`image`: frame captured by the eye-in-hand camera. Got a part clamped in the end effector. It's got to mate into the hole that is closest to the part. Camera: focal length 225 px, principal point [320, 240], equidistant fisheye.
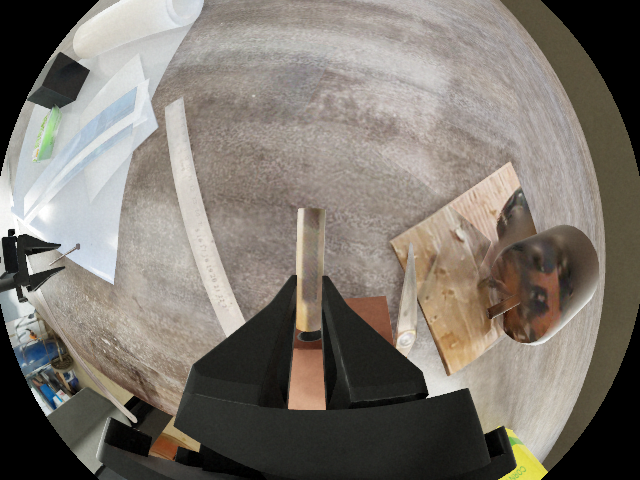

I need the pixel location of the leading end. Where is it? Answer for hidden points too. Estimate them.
[308, 326]
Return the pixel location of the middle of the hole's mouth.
[311, 335]
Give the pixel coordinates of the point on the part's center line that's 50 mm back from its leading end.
[310, 233]
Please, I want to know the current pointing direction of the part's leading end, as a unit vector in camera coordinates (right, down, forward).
[-0.03, 1.00, 0.04]
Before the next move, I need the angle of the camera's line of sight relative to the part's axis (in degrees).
65.6°
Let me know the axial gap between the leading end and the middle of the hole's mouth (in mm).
9.8 mm
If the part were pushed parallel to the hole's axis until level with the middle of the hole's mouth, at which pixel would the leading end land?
[310, 341]
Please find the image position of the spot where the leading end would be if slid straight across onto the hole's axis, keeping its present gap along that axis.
[309, 320]
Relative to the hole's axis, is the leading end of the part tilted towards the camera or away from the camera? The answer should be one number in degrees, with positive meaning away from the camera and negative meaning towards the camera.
-0.6
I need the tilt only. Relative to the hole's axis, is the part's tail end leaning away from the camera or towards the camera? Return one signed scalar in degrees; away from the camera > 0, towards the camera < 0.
+0.6
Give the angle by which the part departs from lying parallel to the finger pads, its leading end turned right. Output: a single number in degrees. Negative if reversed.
+0.3
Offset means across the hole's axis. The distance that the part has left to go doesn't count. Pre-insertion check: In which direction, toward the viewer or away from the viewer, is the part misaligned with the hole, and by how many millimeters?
Toward the viewer, 8.0 mm
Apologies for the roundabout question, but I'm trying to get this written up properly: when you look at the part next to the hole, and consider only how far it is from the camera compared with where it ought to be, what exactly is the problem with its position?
It's too close to the camera
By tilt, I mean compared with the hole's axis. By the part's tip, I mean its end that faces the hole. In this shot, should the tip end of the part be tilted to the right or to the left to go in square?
It should be tilted to the right.
